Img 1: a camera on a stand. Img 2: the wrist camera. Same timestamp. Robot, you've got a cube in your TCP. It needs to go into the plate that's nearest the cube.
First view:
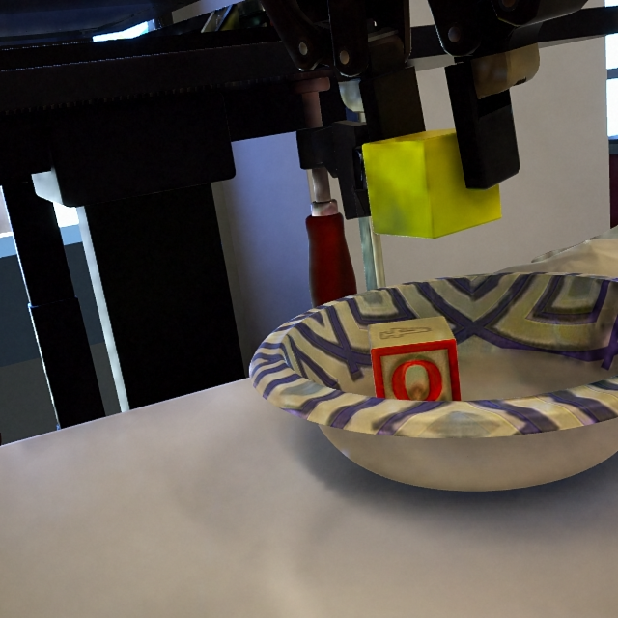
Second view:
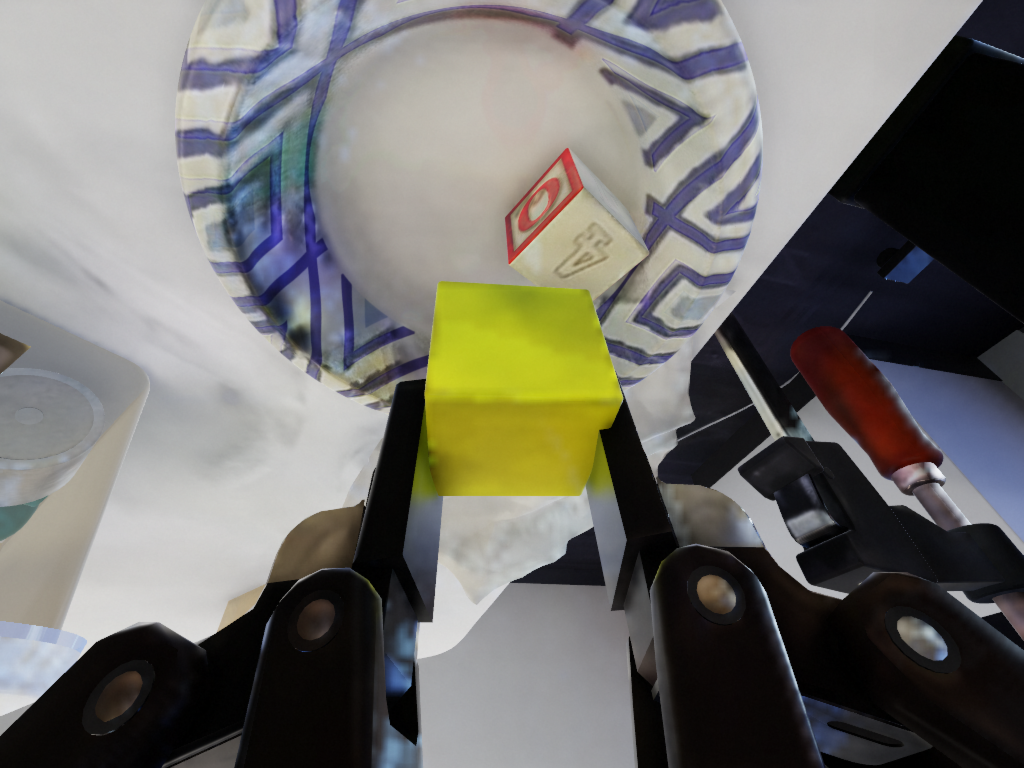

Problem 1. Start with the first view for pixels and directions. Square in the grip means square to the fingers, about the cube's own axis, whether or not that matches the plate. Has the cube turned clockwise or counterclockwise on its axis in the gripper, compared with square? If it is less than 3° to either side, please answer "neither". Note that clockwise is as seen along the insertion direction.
clockwise
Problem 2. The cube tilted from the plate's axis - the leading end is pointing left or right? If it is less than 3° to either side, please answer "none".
none
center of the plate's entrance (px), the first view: (470, 328)
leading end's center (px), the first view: (436, 226)
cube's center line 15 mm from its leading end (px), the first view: (431, 180)
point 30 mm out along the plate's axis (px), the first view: (463, 241)
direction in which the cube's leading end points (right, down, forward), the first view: [0.15, 0.95, 0.26]
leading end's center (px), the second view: (508, 341)
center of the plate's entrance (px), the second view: (484, 275)
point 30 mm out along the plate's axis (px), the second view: (484, 345)
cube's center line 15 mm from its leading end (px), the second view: (511, 392)
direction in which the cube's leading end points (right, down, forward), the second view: [-0.06, -0.72, 0.69]
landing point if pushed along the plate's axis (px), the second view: (502, 254)
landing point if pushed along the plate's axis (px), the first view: (445, 331)
